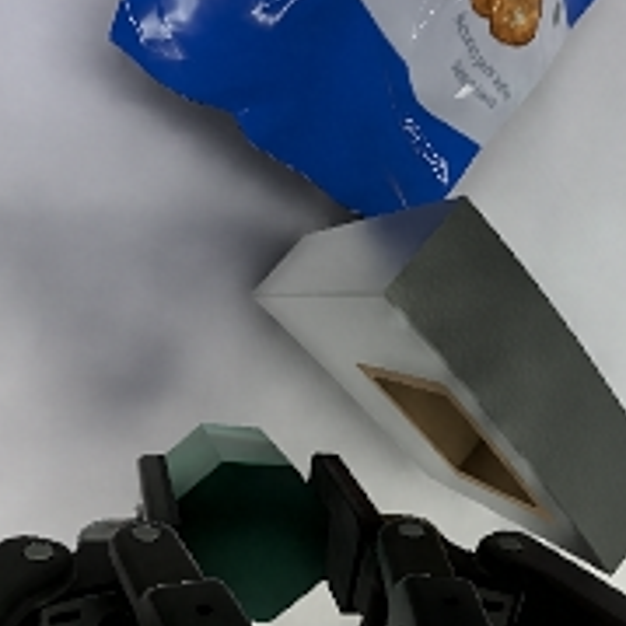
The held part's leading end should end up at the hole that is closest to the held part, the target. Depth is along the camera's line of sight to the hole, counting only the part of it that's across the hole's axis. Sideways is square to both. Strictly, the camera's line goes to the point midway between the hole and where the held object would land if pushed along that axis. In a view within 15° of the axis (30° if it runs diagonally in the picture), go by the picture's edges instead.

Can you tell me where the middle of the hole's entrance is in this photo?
[452, 438]
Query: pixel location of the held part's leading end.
[294, 467]
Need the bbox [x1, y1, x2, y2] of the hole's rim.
[370, 374, 540, 510]
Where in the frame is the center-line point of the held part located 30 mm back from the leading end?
[197, 546]
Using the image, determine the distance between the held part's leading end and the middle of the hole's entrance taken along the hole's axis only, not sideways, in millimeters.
36 mm
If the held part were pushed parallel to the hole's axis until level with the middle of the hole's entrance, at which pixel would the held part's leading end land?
[391, 357]
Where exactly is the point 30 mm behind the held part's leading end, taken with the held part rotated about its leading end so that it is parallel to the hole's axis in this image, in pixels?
[208, 559]
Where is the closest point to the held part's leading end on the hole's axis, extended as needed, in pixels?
[364, 538]
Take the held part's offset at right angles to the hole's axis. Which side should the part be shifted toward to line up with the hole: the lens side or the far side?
the far side
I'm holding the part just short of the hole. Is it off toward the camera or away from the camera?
It's off toward the camera.
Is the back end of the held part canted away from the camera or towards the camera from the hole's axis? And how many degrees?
Away, 0.6°
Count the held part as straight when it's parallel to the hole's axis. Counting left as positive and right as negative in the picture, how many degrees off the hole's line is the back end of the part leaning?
7.9°
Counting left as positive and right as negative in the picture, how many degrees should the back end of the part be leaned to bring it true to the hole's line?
-7.9°
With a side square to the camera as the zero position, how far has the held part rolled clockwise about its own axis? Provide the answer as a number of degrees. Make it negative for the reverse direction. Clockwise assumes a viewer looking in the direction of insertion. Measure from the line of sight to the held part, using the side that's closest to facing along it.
20.8
